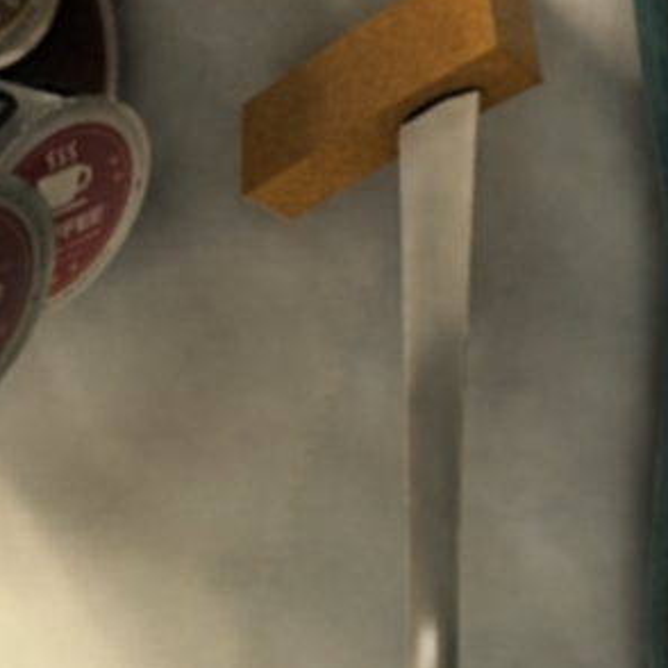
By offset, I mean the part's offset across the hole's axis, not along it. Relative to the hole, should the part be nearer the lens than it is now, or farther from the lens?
Farther
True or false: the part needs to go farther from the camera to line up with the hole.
True
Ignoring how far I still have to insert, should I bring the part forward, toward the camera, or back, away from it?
I should bring it back.
